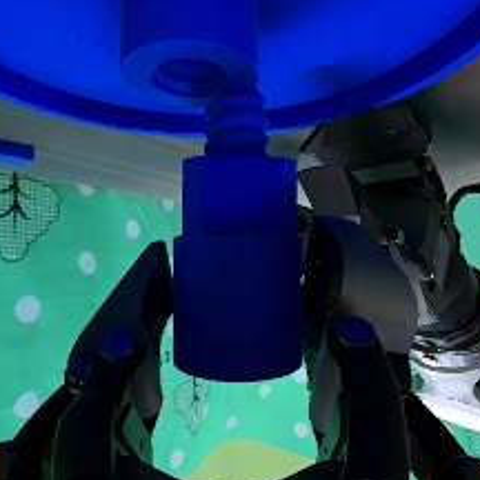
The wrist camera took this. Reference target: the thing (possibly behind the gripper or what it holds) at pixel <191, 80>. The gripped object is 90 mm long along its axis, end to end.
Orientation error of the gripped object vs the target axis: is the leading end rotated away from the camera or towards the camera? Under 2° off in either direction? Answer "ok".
ok

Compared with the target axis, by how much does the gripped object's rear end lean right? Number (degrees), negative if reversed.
0

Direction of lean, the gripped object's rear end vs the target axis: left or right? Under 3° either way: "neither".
neither

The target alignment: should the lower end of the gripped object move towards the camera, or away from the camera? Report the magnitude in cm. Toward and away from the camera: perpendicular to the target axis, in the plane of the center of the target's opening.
0.71 cm towards

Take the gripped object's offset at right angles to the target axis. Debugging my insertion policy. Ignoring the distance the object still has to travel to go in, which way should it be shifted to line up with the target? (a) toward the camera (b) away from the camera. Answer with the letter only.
a

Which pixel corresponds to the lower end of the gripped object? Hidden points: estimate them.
(235, 93)

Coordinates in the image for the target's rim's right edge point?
(231, 81)

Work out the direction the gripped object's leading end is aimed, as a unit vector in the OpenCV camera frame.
[0.00, -1.00, 0.02]

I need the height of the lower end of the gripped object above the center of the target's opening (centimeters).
0.07

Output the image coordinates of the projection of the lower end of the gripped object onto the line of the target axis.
(191, 82)

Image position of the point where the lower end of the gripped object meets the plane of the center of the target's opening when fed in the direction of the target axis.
(235, 91)
